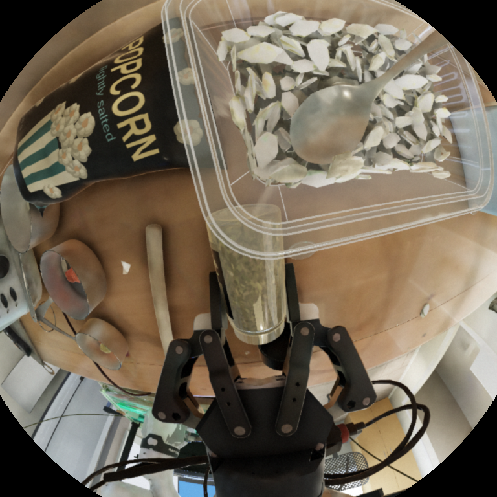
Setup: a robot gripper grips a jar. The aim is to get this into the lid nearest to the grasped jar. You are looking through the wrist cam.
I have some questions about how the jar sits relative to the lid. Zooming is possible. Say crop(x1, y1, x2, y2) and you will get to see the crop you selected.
crop(190, 210, 370, 390)
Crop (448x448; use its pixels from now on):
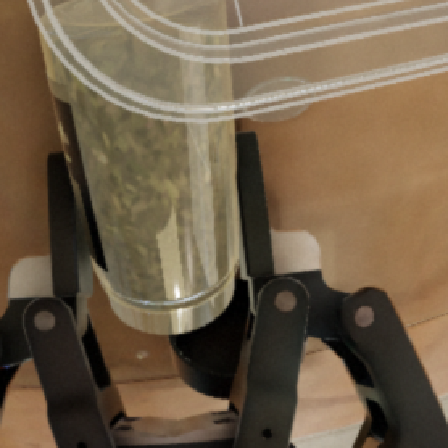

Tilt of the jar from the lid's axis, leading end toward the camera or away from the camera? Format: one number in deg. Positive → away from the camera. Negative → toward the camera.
4

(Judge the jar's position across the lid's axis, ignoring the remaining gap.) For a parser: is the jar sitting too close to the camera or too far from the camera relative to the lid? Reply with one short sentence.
It is too far from the camera.

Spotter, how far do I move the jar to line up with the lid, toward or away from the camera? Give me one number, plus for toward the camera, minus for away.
+3 mm
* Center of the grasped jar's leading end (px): (171, 286)
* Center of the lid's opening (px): (238, 322)
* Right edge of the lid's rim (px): (304, 314)
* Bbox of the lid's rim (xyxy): [172, 279, 304, 374]
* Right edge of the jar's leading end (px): (233, 280)
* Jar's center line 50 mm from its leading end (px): (150, 143)
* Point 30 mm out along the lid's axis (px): (236, 250)
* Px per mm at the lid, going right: 3.2
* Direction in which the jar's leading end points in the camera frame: [0.13, 0.91, 0.39]
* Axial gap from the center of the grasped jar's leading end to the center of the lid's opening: 16 mm
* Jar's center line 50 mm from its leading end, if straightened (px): (151, 138)
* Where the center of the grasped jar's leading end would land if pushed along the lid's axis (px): (176, 322)
